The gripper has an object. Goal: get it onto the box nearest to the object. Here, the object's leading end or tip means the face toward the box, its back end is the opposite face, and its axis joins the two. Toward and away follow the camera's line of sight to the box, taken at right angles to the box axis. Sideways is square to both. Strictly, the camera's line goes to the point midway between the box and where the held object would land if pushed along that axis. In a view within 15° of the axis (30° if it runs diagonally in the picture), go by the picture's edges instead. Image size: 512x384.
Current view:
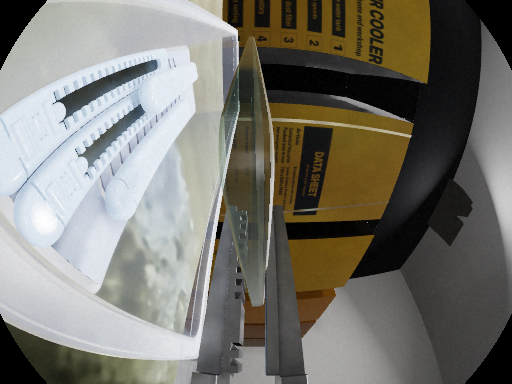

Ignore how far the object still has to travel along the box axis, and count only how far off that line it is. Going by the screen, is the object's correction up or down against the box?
The correction is up on the screen.
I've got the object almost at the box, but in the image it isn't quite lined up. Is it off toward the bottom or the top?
bottom
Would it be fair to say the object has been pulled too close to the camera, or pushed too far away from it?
pushed
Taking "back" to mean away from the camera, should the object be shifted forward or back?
forward
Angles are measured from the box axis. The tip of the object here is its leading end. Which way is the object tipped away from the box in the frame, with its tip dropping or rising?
dropping
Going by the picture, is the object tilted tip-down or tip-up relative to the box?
tip-down
